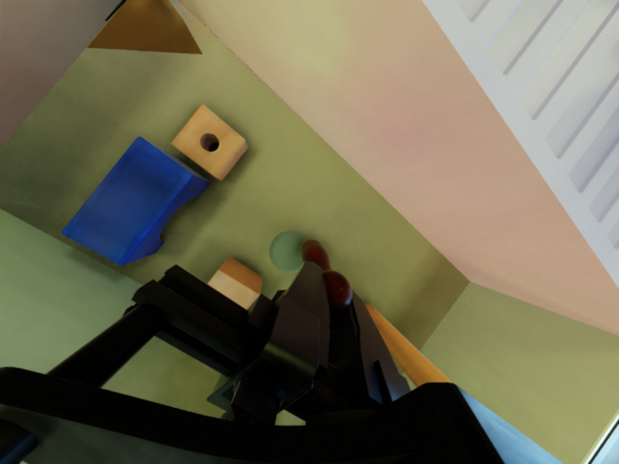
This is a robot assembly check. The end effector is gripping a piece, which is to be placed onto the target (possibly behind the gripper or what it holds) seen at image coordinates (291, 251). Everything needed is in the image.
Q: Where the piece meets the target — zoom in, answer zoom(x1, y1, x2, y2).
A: zoom(240, 170, 400, 330)
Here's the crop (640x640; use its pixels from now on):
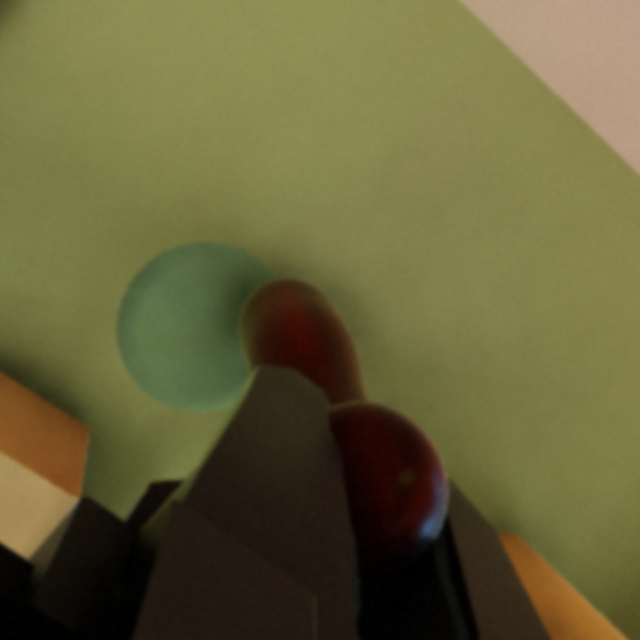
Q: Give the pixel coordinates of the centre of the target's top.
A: [205, 328]
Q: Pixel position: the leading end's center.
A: [283, 318]
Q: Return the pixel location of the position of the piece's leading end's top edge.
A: [284, 275]
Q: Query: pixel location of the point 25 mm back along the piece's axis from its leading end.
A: [305, 364]
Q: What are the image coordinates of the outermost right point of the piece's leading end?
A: [327, 317]
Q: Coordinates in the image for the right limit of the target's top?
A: [290, 324]
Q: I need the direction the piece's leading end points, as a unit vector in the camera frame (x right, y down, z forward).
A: [-0.14, -0.20, 0.97]
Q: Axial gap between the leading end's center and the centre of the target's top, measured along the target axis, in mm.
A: Can't tell exactly from nearly end-on: probably 0 to 12 mm. A look from the side would settle it.
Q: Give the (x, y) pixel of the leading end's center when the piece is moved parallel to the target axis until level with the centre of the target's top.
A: [280, 315]
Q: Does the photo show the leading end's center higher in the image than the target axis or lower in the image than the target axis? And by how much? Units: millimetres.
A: 2.0 mm higher
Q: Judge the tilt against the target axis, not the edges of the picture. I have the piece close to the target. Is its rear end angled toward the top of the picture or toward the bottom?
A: Bottom
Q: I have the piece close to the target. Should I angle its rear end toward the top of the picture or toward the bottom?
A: Top
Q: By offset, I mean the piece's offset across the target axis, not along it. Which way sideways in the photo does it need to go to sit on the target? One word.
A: left
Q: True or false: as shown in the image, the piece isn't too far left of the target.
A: True
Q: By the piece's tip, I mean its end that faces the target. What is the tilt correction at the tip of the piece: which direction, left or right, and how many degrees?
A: Left, 4°
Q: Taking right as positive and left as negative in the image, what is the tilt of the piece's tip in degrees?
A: 4°
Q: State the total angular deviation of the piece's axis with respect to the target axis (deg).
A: 6
